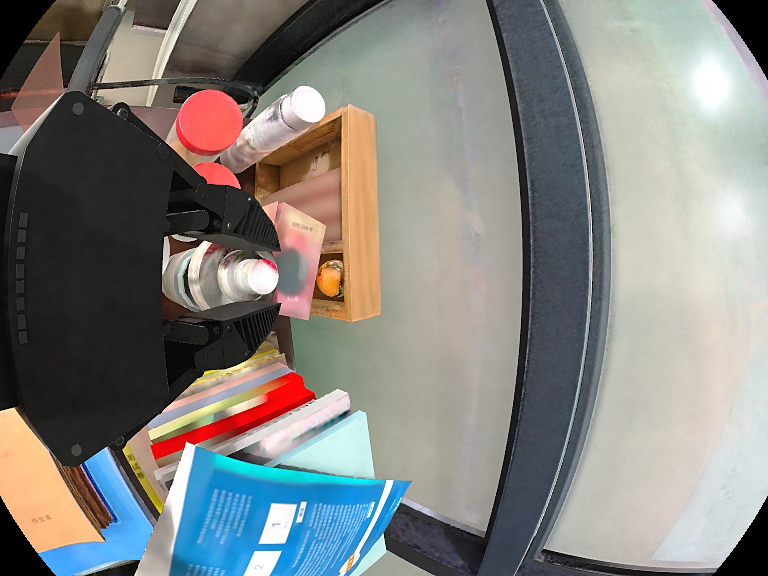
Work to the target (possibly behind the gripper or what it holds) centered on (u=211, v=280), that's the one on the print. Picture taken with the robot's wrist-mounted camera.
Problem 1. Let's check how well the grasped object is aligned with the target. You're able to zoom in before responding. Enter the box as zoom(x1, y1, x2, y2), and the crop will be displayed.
zoom(160, 190, 300, 330)
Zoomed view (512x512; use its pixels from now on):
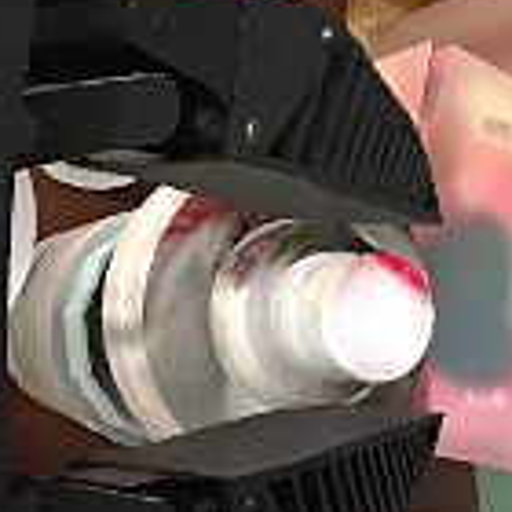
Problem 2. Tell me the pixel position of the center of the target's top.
[187, 330]
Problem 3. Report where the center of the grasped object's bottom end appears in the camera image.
[249, 313]
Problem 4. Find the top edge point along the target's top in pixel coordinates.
[196, 214]
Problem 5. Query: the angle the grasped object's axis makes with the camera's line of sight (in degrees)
22°
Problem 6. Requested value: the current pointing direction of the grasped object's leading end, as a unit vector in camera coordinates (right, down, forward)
[-0.78, -0.04, 0.62]
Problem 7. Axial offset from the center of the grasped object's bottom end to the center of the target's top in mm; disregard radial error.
Unclear from this far: about 40 to 68 mm. A closer look would help.
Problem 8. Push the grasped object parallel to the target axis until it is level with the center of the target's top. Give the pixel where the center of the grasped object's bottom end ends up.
[180, 311]
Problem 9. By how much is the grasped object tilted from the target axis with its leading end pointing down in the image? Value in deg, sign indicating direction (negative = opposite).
0
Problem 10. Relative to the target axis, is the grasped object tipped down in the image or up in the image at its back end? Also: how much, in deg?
0°
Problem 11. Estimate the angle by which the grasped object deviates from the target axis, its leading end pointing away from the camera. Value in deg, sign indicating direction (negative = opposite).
-2
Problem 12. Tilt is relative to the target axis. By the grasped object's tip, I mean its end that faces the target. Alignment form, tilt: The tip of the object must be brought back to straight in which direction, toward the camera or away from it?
The tip must be brought back 2° away from the camera.
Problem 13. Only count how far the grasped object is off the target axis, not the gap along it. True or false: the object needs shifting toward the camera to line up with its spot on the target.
False
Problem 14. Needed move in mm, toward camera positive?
-2 mm
